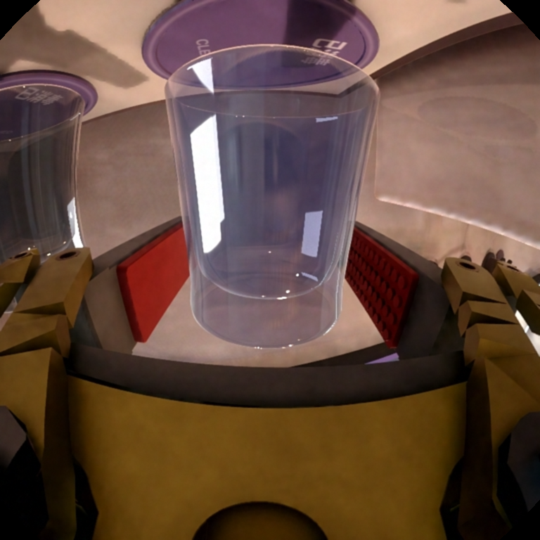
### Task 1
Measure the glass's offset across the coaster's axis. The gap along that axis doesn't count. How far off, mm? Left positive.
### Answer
-3.6 mm
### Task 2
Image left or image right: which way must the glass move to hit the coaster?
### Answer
Image left
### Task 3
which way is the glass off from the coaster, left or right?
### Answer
right
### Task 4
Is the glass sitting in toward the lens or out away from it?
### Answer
in
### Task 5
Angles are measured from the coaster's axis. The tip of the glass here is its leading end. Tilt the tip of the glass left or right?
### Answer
Left
